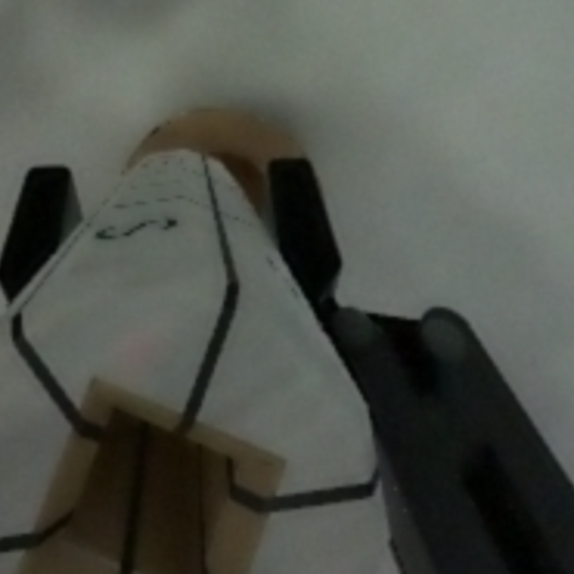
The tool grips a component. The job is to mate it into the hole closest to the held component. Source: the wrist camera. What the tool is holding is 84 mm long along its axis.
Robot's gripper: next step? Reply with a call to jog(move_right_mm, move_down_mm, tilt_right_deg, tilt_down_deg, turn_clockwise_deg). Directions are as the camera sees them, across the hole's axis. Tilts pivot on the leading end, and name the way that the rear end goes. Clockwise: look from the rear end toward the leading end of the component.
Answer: jog(10.6, 4.5, 1, 0, 0)

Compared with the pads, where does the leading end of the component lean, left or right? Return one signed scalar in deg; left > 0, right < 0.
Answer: 0
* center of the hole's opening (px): x=219, y=217
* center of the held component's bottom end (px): x=178, y=212

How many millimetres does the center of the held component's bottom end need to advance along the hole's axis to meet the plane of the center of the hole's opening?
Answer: Can't tell exactly when looking along the axis: roughly 5 to 20 mm. A side view would help.
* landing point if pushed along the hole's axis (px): x=178, y=199
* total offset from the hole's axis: 11.5 mm
